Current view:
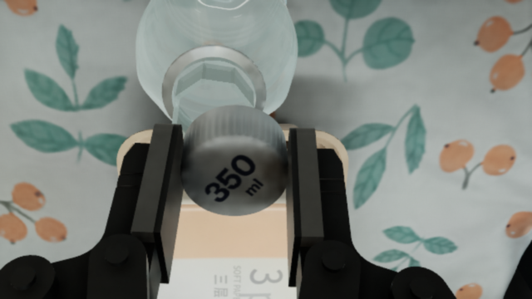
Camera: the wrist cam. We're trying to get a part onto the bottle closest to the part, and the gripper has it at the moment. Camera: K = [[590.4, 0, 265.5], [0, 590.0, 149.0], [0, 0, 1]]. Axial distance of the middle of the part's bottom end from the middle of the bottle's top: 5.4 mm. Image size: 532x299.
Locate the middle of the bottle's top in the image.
(212,116)
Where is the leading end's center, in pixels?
(234,146)
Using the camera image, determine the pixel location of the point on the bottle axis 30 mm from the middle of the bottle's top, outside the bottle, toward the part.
(208,174)
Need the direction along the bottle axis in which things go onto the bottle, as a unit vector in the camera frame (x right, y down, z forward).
[-0.04, -0.52, 0.85]
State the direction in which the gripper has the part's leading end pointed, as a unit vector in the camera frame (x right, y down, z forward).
[-0.04, -0.63, 0.77]
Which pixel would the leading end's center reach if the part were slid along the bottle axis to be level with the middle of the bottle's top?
(234,137)
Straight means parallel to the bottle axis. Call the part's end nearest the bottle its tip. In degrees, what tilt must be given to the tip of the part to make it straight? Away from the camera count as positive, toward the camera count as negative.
+8°
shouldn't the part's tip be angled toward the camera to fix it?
no
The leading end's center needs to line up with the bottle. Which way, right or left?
left
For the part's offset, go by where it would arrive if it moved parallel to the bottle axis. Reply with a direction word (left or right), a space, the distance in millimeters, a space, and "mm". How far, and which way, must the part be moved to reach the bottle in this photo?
left 6.7 mm
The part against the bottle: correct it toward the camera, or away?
toward the camera
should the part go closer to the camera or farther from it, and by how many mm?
closer to the camera, 6.6 mm
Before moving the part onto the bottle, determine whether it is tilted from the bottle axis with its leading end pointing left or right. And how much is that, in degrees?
1° left
